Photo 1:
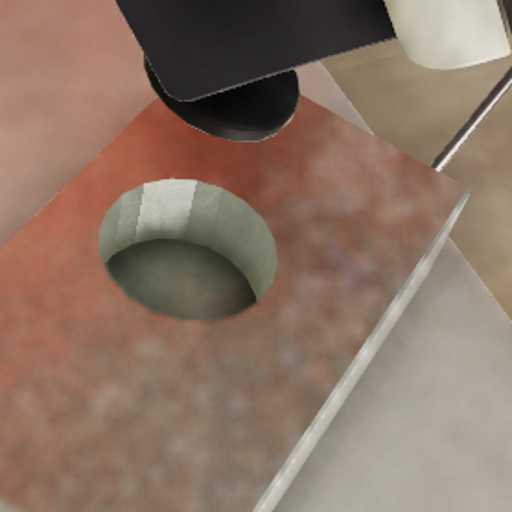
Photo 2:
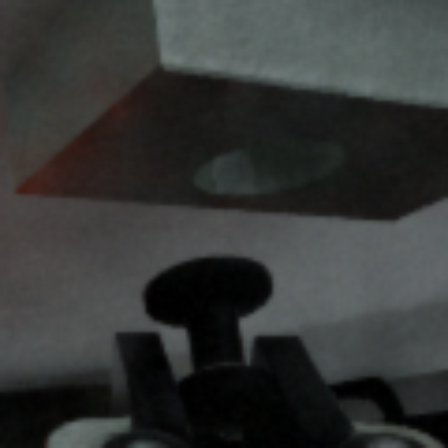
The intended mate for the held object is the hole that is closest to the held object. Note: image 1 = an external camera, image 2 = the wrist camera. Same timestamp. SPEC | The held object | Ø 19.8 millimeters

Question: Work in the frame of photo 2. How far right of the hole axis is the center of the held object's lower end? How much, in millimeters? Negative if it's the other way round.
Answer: -12
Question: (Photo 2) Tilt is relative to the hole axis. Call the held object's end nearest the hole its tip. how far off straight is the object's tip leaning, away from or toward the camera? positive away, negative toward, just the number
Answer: +12°
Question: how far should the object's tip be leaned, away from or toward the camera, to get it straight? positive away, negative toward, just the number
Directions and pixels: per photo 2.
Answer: -12°
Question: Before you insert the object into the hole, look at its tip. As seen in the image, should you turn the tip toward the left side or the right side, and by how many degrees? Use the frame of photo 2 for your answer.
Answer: The right side, 2 degrees
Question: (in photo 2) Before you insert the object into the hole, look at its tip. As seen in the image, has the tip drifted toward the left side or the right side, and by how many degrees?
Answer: The left side, 2 degrees
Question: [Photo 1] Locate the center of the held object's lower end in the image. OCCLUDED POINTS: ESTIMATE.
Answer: [218, 82]
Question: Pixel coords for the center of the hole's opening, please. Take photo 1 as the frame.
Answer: [189, 246]
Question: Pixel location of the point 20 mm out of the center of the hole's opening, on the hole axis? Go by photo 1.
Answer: [214, 137]
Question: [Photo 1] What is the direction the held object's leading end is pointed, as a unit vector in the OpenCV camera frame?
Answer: [-0.40, 0.51, 0.77]
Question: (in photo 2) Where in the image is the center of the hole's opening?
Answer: [268, 169]
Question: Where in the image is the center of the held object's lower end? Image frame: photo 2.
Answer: [206, 284]
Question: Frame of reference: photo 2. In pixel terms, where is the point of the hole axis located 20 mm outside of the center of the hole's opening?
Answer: [285, 291]
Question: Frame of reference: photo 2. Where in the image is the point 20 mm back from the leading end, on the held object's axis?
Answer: [225, 404]
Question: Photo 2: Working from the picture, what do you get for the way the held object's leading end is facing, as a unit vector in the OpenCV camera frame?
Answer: [-0.08, -0.92, 0.39]
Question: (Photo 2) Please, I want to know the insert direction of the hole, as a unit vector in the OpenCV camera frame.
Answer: [-0.08, -0.98, 0.19]
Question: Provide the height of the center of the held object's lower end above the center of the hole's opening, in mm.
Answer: 18 mm
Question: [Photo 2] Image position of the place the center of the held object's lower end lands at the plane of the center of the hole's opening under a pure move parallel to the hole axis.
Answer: [192, 177]
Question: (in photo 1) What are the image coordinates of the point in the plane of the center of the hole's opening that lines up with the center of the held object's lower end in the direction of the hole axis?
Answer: [196, 179]
